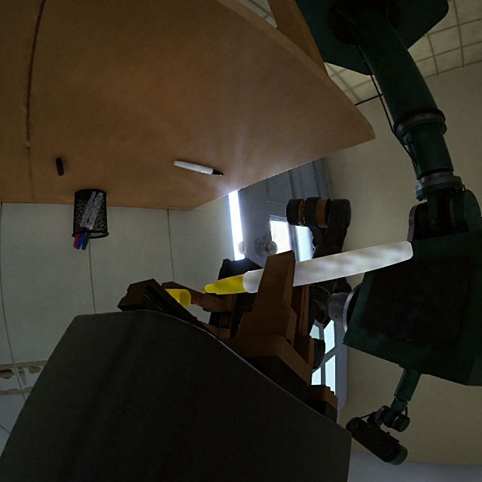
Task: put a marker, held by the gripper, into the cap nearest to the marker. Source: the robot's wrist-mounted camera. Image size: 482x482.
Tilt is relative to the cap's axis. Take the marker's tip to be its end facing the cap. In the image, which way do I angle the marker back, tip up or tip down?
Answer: Tip up
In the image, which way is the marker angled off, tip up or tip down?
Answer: Tip down
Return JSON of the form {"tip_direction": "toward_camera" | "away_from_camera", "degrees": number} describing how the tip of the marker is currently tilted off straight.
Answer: {"tip_direction": "away_from_camera", "degrees": 3.5}
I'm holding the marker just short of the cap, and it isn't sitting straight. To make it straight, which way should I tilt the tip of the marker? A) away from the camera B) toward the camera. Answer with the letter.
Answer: B
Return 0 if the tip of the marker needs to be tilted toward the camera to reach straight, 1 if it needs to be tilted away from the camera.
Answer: 0
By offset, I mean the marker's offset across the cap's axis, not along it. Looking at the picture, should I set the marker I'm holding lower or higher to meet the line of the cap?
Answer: lower
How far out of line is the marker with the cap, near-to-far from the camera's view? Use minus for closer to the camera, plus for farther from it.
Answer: -11.3 mm
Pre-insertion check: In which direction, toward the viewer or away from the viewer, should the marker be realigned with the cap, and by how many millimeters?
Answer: Away from the viewer, 11.3 mm
